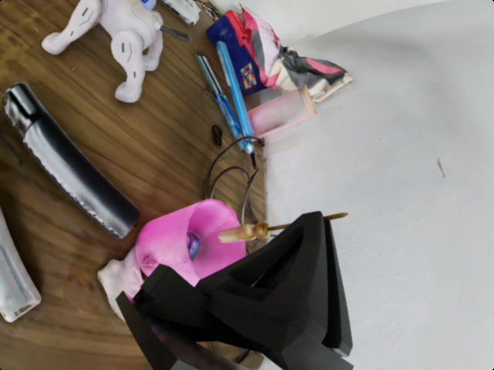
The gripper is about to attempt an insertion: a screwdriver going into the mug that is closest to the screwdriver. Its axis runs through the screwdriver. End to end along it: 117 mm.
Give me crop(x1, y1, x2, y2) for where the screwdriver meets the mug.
crop(90, 150, 270, 330)
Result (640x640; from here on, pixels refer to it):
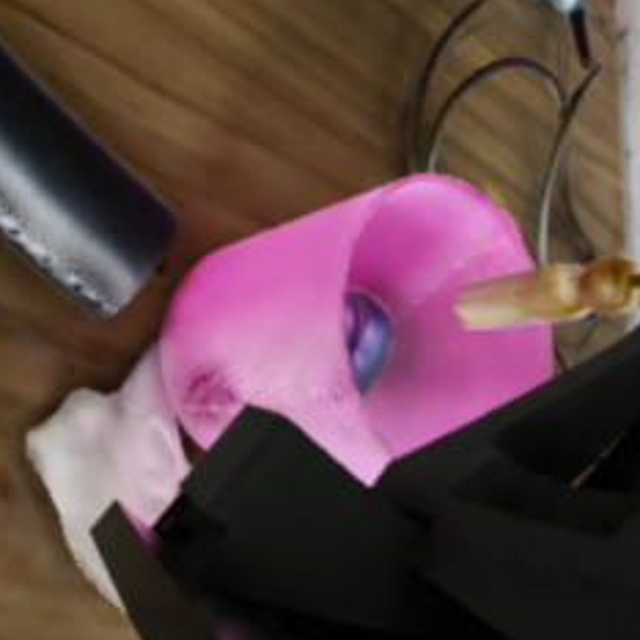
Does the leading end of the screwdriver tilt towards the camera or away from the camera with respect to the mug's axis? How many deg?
away, 15.1 deg
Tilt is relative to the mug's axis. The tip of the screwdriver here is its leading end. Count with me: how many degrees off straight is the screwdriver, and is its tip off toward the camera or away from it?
15.1 degrees, away from the camera.
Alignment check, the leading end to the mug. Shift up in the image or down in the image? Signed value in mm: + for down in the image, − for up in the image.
6
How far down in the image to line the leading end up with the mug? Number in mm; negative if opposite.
6
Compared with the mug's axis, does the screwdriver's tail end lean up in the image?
no
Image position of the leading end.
(467, 306)
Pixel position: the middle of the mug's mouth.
(461, 330)
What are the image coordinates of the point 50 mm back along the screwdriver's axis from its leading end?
(610, 285)
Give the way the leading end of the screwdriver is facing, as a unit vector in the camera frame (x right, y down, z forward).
[-0.67, 0.26, 0.69]
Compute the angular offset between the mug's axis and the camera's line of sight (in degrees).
50.5 deg
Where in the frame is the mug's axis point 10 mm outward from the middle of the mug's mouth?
(492, 325)
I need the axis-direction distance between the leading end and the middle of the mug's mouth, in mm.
3 mm
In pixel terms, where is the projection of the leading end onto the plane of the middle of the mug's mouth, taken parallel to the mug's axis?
(458, 308)
